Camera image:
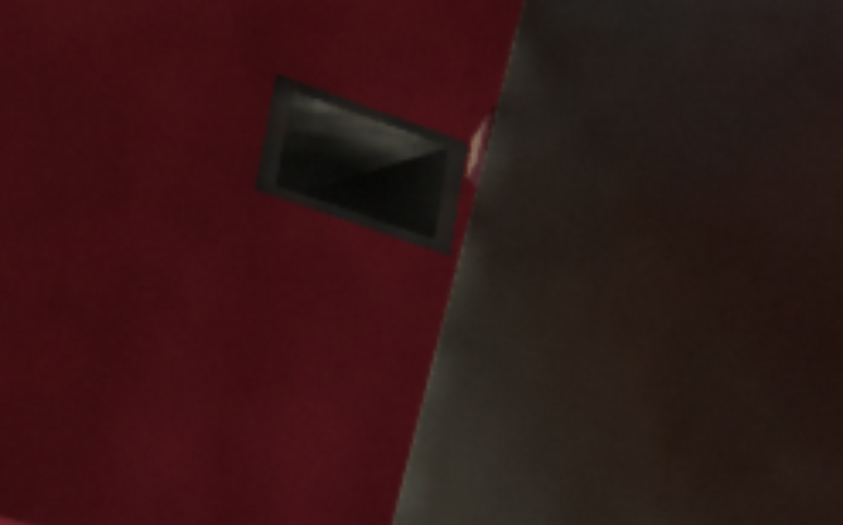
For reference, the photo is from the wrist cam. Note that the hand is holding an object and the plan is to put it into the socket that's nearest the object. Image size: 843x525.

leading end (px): [490, 178]
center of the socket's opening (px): [363, 165]
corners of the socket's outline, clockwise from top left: [292, 90], [449, 146], [434, 239], [275, 185]
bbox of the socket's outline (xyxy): [275, 90, 449, 239]
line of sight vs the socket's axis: 35.7 degrees
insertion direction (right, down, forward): [-0.65, 0.27, 0.71]
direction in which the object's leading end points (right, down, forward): [-0.86, 0.28, 0.42]
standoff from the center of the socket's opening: 8.7 mm
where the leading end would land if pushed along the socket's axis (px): [375, 211]
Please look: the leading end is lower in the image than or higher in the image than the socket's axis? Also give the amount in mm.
lower, 2.1 mm
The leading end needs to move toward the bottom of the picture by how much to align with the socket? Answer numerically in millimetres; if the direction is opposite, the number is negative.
-2.1
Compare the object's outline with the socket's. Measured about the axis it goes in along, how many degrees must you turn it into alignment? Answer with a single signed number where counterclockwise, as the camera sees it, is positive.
+11.3 degrees
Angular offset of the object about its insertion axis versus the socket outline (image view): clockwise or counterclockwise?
clockwise
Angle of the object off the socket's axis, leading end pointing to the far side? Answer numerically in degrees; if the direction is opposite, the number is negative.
-21.1
